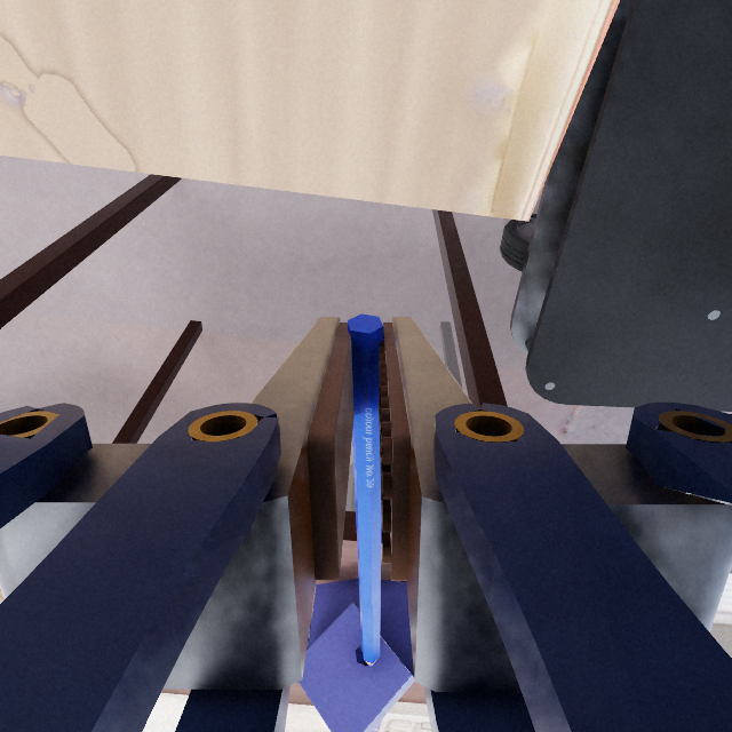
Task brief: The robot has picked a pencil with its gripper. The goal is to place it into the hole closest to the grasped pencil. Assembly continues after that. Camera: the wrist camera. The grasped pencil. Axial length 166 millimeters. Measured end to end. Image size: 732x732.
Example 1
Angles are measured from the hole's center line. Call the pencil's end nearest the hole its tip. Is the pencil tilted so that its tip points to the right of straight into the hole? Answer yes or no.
no
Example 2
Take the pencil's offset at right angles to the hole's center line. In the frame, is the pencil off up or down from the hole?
down
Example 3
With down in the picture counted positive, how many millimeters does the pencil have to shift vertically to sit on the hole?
-4.1 mm
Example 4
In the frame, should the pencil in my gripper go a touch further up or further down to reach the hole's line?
up
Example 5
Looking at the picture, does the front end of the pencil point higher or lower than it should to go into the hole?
lower
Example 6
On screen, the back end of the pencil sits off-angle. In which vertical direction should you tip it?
Down
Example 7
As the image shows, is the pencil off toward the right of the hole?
Yes
